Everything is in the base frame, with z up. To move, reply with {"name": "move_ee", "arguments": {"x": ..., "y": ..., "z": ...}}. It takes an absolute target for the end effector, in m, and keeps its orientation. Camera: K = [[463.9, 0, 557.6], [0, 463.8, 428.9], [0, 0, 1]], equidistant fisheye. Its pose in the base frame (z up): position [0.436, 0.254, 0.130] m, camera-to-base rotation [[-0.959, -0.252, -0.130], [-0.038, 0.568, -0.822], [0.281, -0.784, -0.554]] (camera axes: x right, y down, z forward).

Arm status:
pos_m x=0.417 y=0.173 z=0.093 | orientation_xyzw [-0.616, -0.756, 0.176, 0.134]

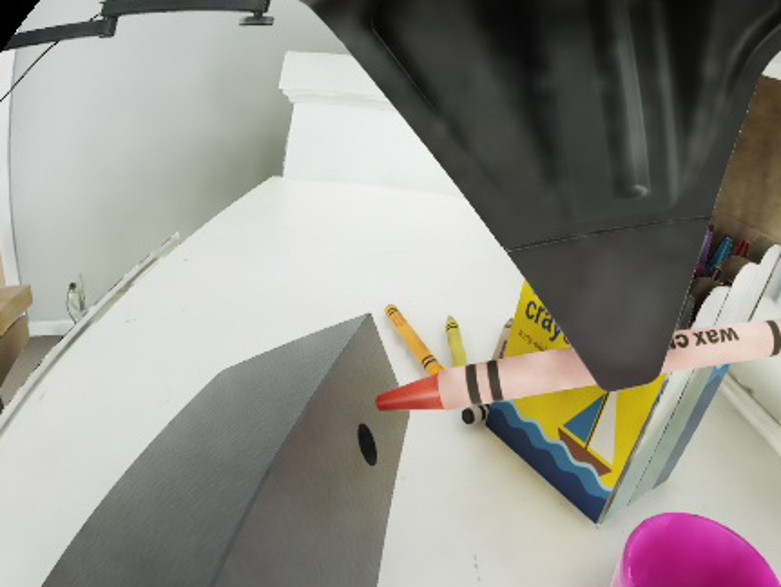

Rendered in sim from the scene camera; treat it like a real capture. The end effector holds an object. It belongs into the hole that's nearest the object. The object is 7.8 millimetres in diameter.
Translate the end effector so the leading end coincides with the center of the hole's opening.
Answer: {"name": "move_ee", "arguments": {"x": 0.418, "y": 0.174, "z": 0.083}}
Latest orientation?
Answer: [-0.616, -0.756, 0.176, 0.134]
